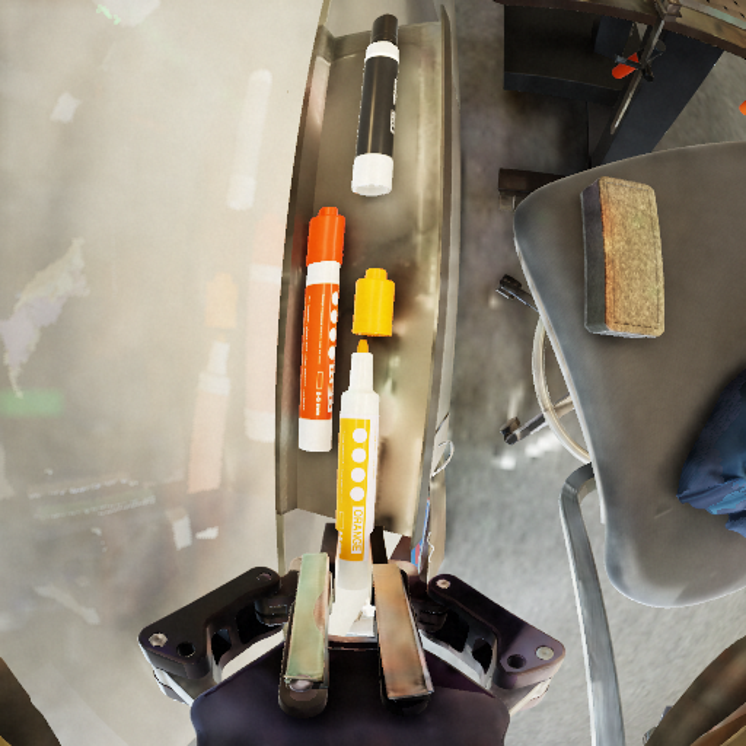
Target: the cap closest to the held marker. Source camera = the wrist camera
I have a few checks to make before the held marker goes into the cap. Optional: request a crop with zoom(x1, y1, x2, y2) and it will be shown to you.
zoom(280, 270, 430, 420)
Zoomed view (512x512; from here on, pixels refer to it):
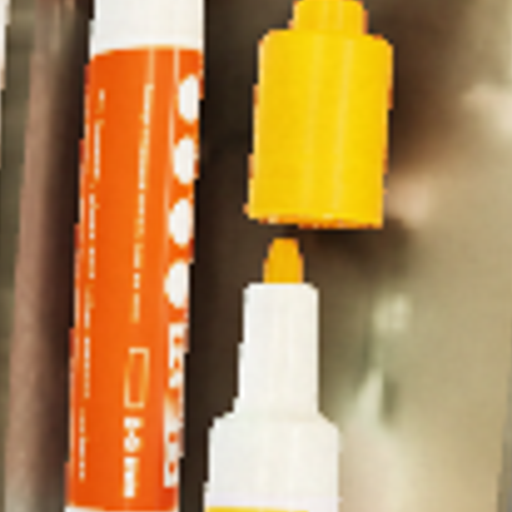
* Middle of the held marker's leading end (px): x=285, y=241
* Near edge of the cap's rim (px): x=315, y=217
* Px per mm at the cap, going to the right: 7.5
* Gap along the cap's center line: 0.3 cm
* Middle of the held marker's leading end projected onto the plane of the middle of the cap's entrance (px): x=286, y=219
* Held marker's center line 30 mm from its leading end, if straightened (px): x=269, y=464

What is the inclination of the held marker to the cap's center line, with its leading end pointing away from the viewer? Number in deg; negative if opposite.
9
